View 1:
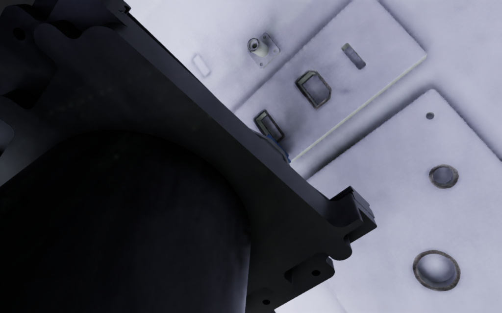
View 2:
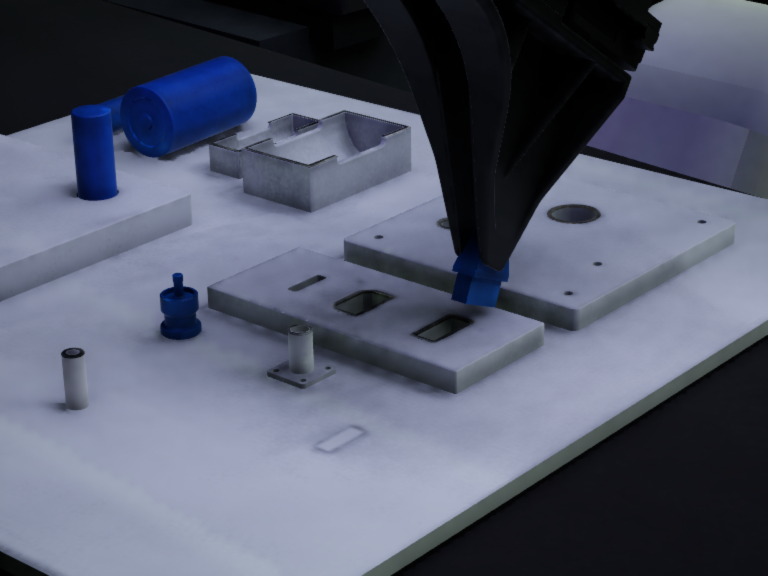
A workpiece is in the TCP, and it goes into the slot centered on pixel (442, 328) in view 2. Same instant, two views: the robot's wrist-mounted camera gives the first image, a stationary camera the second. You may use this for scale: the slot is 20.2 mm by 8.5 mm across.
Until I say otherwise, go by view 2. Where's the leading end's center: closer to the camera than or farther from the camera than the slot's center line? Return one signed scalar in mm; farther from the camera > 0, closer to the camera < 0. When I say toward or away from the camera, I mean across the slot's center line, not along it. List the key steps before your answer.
View 2: leading end at (473, 303), slot at (442, 328)
View 1: leading end at (275, 147), slot at (268, 127)
Let g be the gap along the axis, d the offset away from view 2's camera, and s the offset to the right in view 2
s ≈ 10.6 mm
In view 2 it looks 8.5 mm out along the axis: 0.91 g + 0.41 d = 8.5
In view 1 it looks -5.2 mm out along the axis: 0.39 g - 0.91 d + 0.13 s = -5.2
Solving: g = 5.1 mm, d = 9.4 mm
Final answer: 9.4
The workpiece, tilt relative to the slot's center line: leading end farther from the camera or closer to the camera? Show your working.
If it were straight, the workpiece would be seen about 66° from end-on
It's seen about 85° from end-on
Its back end leans 85 - 66 = 19° farther from the camera, so its leading end points closer to the camera
Final answer: Closer
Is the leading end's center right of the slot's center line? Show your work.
Leading end at (473, 303), slot at (442, 328)
Gap along the axis ≈ 5.1 mm
Pushed straight in, it lands at (473, 316)
Its miss has a component of 30.5 px right
Scale that way ≈ 2.87 px/mm
Offset = 30.5 / 2.87 = 10.6 mm
Final answer: Yes
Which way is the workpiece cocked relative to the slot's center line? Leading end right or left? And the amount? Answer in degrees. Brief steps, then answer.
Leading end at (473, 303)
10 mm back along its center line: (480, 275)
If it were straight, that would be at (473, 277)
The difference has a component of 7.0 px right
At about 2.87 px/mm, that's 7.0 / 2.87 = 2.4 mm
Its back end leans asin(2.4 / 10) = 14° that way, so its leading end points left
Final answer: Left, 14°
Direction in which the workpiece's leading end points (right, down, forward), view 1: [0.19, -0.36, 0.92]
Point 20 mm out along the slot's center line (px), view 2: (442, 275)
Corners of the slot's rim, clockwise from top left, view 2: (414, 334), (451, 315), (470, 321), (434, 341)
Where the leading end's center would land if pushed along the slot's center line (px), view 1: (278, 147)
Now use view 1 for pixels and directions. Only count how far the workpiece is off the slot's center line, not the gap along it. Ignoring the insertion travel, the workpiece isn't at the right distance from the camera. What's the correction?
Move it farther from the camera.
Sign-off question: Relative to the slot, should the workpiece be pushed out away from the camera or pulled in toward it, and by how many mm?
Out away from the camera, 6.9 mm
